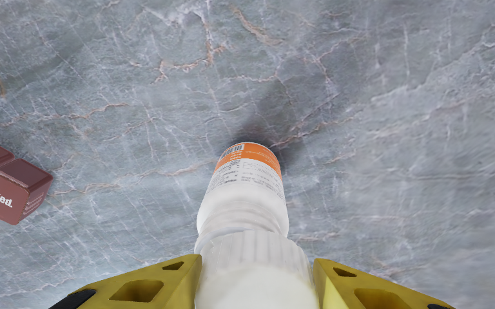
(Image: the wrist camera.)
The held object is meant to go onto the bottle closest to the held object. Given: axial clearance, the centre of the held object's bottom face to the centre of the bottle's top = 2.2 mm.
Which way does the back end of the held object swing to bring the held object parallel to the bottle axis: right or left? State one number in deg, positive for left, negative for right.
0
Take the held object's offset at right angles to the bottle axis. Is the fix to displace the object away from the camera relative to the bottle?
No
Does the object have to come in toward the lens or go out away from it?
in
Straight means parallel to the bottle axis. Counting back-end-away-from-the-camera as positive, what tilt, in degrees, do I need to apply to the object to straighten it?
4 degrees
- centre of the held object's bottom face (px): (256, 274)
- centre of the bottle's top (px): (238, 264)
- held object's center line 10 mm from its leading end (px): (256, 298)
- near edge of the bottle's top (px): (239, 228)
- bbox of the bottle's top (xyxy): [192, 228, 284, 295]
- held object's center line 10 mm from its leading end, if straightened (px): (256, 299)
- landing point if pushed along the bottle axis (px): (256, 269)
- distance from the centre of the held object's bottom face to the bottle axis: 7.6 mm
